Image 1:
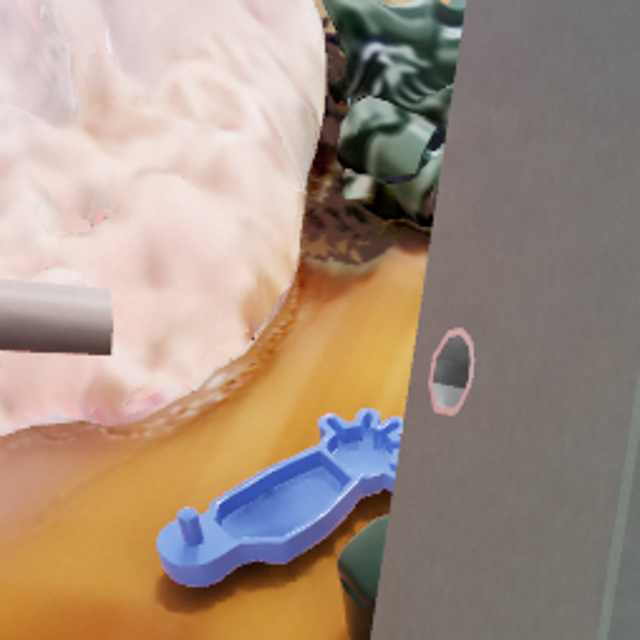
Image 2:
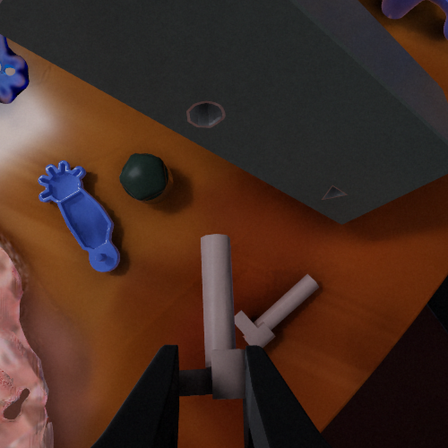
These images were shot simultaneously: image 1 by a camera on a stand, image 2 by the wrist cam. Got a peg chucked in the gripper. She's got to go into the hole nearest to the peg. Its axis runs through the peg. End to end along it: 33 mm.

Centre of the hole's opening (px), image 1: (451, 372)
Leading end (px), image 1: (109, 324)
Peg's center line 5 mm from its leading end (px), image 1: (45, 320)
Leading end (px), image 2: (215, 238)
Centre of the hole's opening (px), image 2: (205, 115)
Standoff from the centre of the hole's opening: 32.5 mm
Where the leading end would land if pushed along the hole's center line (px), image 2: (206, 122)
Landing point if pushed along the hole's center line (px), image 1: (440, 390)
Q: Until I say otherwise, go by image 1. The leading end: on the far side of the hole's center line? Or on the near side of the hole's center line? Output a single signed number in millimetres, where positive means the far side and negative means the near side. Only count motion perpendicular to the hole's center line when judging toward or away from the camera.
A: +1.7
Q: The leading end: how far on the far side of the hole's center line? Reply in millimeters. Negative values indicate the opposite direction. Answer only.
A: +1.7
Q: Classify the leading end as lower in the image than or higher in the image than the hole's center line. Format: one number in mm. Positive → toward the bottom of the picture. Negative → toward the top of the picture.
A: +2.1
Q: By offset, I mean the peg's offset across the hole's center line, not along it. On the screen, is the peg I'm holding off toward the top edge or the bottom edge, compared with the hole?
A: bottom
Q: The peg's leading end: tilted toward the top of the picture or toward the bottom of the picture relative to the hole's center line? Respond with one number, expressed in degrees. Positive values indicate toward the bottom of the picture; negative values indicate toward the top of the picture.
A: -8
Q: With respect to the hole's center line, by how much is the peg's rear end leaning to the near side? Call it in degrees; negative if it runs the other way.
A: -9
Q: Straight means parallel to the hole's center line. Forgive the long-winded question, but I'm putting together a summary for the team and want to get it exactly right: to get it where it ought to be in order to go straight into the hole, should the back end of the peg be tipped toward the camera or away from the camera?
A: Toward
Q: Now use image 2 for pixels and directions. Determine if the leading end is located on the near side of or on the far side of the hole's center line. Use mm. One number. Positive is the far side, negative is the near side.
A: +2.7
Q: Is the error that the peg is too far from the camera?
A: Yes
